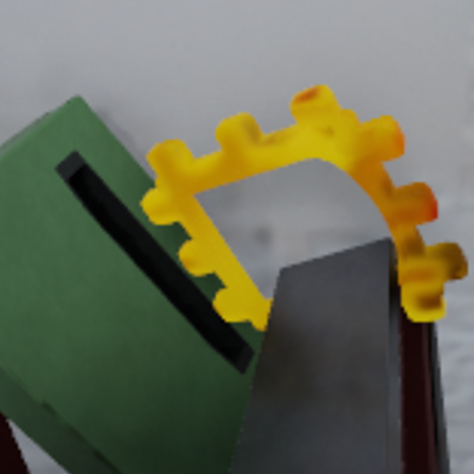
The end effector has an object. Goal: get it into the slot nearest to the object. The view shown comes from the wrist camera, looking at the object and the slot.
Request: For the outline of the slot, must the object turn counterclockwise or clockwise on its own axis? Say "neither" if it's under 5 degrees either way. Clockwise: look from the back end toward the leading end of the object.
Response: neither
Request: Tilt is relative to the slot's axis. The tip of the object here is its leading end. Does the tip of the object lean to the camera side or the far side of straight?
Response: It leans to the camera side, by 11.6°.
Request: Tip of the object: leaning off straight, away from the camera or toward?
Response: Toward
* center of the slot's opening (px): (161,269)
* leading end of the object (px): (186,261)
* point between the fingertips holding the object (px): (357,294)
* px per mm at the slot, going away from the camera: 4.0
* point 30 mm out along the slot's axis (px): (261,240)
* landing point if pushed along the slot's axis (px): (160,268)
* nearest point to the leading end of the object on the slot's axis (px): (187,262)
